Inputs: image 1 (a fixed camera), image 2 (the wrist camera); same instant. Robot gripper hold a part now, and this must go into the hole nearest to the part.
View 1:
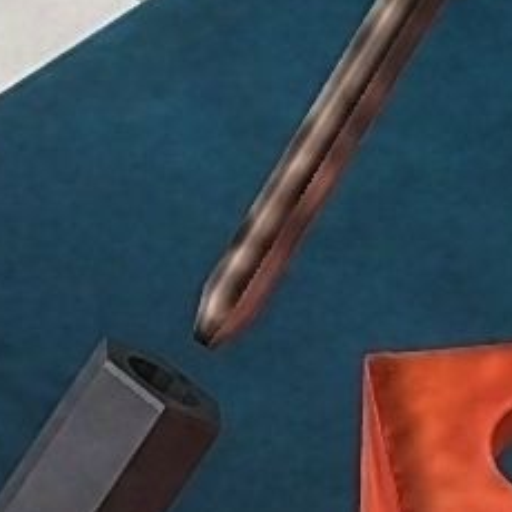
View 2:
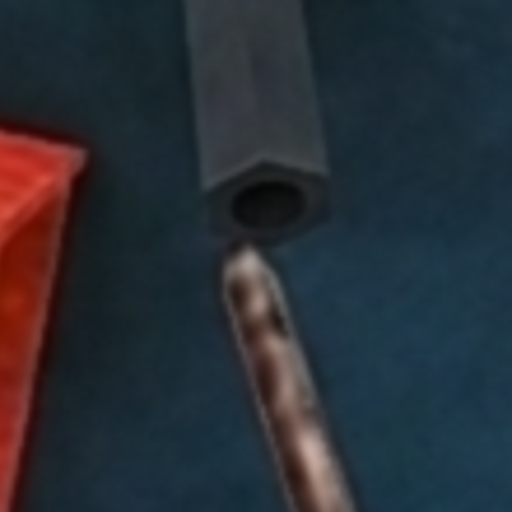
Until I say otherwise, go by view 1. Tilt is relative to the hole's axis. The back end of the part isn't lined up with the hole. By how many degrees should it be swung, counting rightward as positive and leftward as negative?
+3°

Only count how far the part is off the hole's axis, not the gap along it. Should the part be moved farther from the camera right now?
Yes

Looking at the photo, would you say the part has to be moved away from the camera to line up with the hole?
Yes

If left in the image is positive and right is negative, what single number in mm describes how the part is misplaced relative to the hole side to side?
-1.0 mm

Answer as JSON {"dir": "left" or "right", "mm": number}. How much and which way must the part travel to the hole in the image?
{"dir": "left", "mm": 1.0}

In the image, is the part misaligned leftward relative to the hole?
No

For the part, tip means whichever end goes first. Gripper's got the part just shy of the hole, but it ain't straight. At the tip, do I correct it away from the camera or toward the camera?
Away

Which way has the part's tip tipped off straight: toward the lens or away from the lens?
Toward the lens, by 11°.

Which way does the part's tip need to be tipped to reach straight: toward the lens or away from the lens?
Away from the lens, by 11°.
